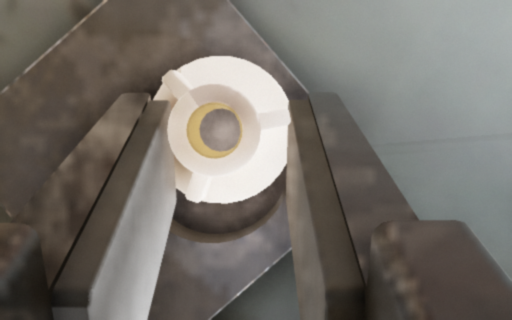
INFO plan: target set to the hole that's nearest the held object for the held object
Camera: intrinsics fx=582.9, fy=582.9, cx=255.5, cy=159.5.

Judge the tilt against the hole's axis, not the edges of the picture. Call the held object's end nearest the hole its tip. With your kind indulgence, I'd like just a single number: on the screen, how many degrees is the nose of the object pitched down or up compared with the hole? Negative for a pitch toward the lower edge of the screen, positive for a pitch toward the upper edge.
+2.4°

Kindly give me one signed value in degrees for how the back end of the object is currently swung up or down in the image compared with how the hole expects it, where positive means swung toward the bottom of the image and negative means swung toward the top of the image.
+2.4°

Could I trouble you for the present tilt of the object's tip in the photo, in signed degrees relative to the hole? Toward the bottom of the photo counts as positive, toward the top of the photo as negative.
-2.4°

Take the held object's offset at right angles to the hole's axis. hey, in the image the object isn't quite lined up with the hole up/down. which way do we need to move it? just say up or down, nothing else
down

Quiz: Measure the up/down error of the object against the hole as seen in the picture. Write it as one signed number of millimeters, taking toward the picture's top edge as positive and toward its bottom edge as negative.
+5 mm

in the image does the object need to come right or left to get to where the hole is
left

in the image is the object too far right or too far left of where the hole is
too far right

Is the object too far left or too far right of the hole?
right
